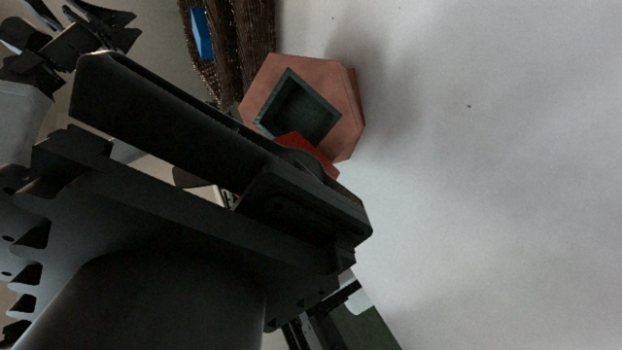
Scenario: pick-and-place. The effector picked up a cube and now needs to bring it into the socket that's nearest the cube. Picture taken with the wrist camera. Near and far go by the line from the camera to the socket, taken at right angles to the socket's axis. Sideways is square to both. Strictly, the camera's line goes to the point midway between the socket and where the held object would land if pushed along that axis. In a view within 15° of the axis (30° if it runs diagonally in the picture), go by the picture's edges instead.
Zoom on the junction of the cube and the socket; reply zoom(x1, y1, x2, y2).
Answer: zoom(200, 40, 490, 330)
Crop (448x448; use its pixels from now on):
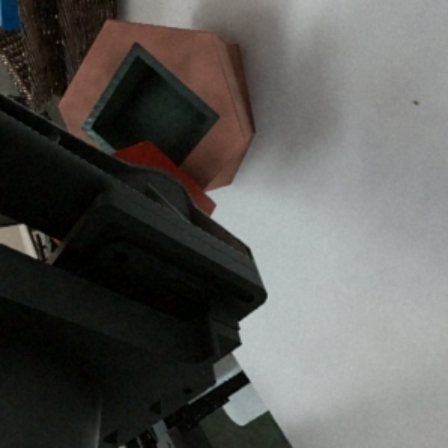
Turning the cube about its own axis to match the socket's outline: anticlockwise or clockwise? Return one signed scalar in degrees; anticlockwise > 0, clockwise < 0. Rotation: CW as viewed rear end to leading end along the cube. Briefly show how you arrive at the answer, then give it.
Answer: Across its leading end, its midline runs from x=122, y=172 to x=188, y=234
Matched to the socket, that would run from x=121, y=173 to x=188, y=233
So it's rolled about 1° clockwise
Final answer: 1
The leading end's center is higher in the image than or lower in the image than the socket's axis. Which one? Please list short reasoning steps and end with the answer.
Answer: Leading end at x=155, y=203, socket at x=145, y=123
Gap along the axis ≈ 15.3 mm
Pushed straight in, it lands at x=163, y=195
Its miss has a component of 72.6 px toward the bottom of the picture
Scale that way ≈ 1.73 px/mm
Offset = 72.6 / 1.73 = 42.0 mm
Final answer: Lower
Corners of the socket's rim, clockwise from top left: x=137, y=54, x=208, y=117, x=153, y=184, x=90, y=127
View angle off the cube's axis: 27°
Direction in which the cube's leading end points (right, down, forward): [0.30, -0.31, 0.90]
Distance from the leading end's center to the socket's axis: 43.5 mm
